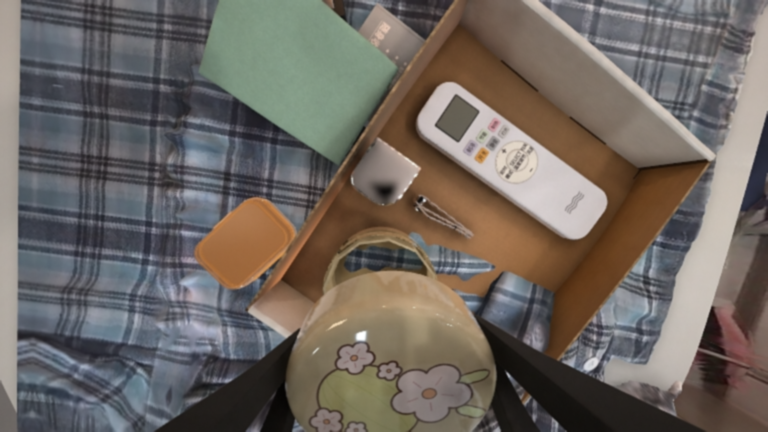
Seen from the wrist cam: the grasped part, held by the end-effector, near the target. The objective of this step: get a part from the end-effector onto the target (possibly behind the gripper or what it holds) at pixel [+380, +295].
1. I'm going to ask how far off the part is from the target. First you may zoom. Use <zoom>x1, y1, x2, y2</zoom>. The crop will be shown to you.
<zoom>220, 72, 580, 432</zoom>
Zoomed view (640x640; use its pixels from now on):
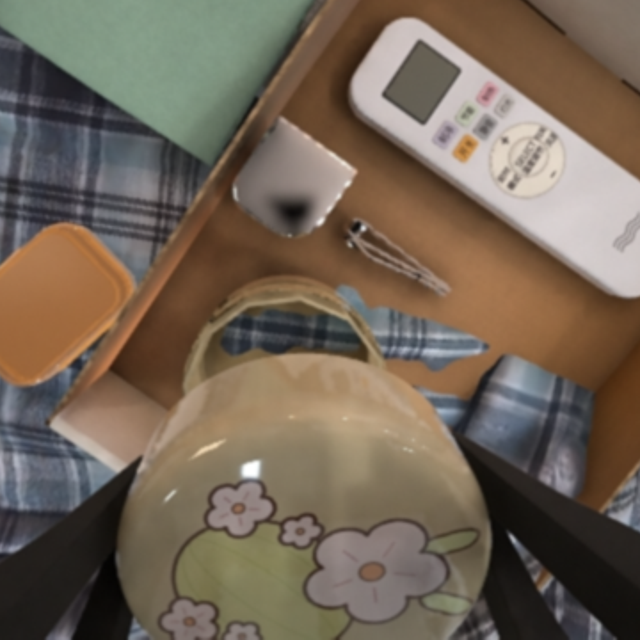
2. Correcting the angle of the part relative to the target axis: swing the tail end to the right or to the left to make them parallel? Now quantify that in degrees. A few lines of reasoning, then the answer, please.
Leading end at (301, 494)
20 mm back along its center line: (307, 585)
If it were straight, that would be at (306, 567)
The difference has a component of 0.2 px to the right
At about 5.35 px/mm, that's 0.2 / 5.35 = 0.0 mm
Its tail end leans asin(0.0 / 20) = 0° that way
=> 0°
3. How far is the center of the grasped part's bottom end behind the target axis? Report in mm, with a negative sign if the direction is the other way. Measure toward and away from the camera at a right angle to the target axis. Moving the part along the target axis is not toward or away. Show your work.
Leading end at (301, 494), target at (286, 397)
Gap along the axis ≈ 41.0 mm
Pushed straight on, it lands at (296, 412)
Its miss has a component of 15.8 px away from the viewer
Scale that way ≈ 2.88 px/mm
Offset = 15.8 / 2.88 = 5.5 mm
=> 5.5
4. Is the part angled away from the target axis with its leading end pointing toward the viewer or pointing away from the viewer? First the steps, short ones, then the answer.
Leading end at (301, 494)
20 mm back along its center line: (307, 585)
If it were straight, that would be at (306, 567)
The difference has a component of 20.2 px away from the viewer
At about 4.96 px/mm, that's 20.2 / 4.96 = 4.1 mm
Its tail end leans asin(4.1 / 20) = 12° that way, so its leading end points toward the viewer
=> toward
